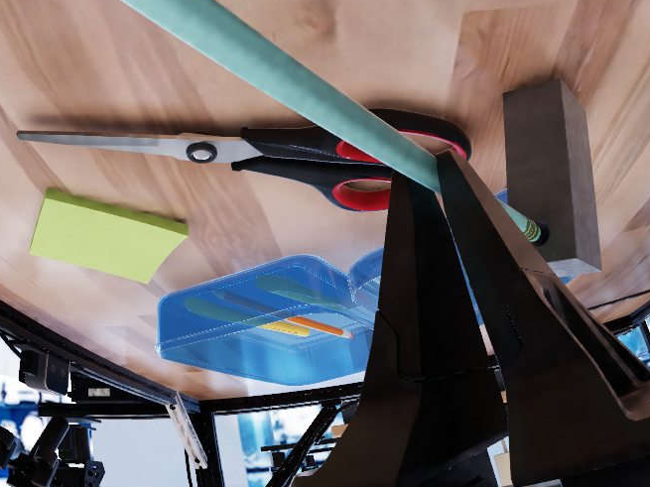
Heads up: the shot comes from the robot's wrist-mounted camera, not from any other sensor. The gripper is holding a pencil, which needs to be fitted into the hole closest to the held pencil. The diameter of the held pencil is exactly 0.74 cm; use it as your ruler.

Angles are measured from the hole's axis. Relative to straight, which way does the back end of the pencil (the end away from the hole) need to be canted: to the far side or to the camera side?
Far side

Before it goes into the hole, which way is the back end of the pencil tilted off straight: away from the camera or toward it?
The back end is tilted 5.6° toward the camera.

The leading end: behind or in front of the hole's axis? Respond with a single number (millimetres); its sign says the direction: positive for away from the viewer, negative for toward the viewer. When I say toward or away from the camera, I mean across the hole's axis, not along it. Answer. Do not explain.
0.5

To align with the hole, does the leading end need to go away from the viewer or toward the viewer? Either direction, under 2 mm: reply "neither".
neither
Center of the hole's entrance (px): (536, 233)
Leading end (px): (533, 233)
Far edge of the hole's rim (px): (526, 227)
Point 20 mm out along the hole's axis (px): (515, 222)
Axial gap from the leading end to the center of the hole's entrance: 1.8 mm
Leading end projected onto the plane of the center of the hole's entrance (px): (534, 234)
